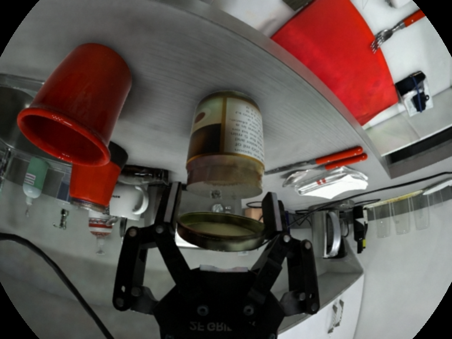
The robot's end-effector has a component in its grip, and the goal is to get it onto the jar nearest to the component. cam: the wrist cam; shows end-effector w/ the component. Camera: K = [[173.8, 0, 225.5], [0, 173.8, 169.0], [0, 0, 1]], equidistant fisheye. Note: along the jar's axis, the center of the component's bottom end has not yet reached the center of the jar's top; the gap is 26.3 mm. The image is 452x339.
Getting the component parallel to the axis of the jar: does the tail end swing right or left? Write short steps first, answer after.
Leading end at (222, 221)
10 mm back along its center line: (220, 232)
If it were straight, that would be at (221, 233)
The difference has a component of 0.8 px left
At about 1.21 px/mm, that's 0.8 / 1.21 = 0.7 mm
Its tail end leans asin(0.7 / 10) = 4° that way, so its leading end points right
Answer: Right

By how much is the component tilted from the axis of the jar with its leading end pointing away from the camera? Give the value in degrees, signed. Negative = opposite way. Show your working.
If it were straight, the component would be seen about 86° from end-on
It's seen about 105° from end-on
Its tail end leans 105 - 86 = 19° away from the camera, so its leading end points towards the camera
Answer: -19

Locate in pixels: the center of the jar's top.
(224, 192)

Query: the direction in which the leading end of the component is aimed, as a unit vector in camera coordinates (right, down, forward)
[0.11, -0.99, 0.04]

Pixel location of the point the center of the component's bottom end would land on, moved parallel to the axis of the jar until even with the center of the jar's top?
(223, 190)

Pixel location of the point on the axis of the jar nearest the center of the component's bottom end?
(222, 221)
